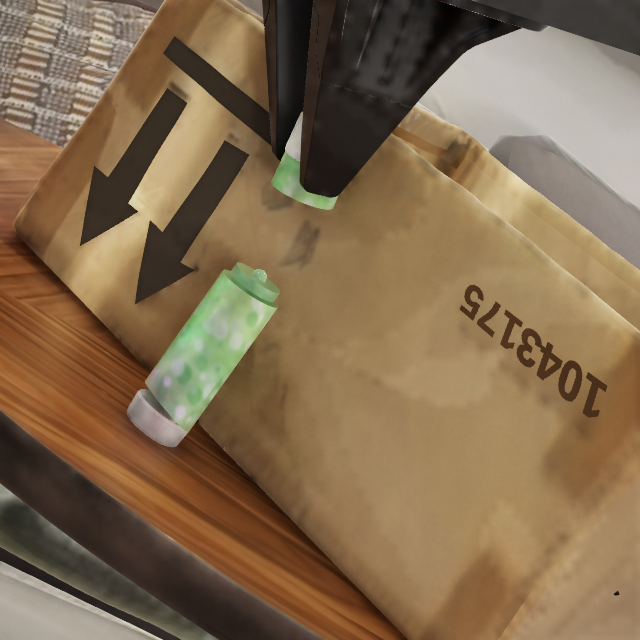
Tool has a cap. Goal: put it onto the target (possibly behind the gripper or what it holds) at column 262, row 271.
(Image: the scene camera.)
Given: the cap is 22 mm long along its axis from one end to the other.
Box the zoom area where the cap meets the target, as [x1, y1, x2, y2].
[200, 110, 380, 290]
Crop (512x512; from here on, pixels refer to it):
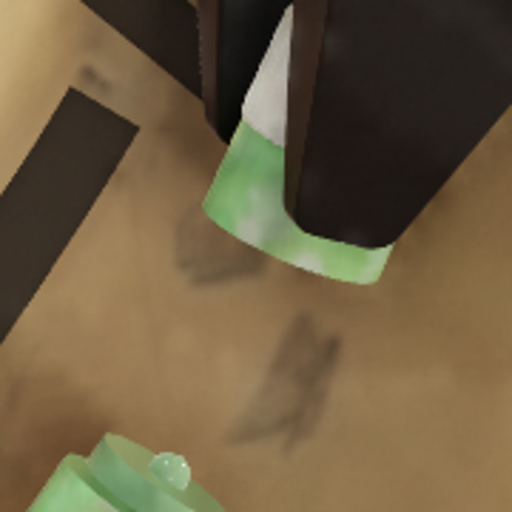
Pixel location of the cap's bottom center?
[290, 242]
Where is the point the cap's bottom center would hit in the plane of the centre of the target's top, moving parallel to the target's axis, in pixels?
[157, 438]
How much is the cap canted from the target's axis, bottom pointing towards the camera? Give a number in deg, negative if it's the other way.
-5
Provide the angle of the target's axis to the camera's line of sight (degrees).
79
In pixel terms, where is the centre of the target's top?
[179, 459]
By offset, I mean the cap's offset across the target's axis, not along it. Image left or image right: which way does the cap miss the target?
Image left
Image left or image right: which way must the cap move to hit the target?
Image right
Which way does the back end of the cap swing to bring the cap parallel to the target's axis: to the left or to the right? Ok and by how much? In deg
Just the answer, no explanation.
10 degrees right
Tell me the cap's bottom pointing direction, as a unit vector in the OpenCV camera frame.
[-0.40, 0.87, 0.29]
